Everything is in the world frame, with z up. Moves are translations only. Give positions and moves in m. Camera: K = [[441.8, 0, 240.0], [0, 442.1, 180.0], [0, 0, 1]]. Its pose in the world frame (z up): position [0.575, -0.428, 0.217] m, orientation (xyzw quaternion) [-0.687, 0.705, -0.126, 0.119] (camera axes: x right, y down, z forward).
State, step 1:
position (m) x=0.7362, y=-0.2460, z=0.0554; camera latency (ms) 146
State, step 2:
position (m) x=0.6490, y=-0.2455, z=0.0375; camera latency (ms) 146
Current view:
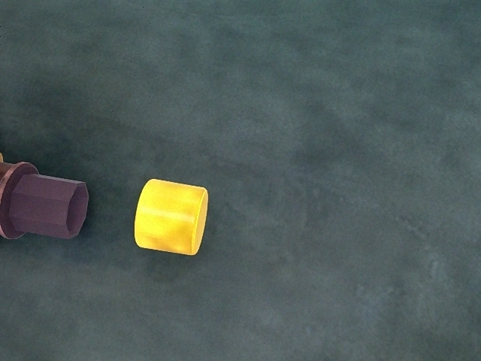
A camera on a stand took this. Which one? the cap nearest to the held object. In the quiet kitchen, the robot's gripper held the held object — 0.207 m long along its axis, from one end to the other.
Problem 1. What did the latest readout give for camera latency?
146 ms
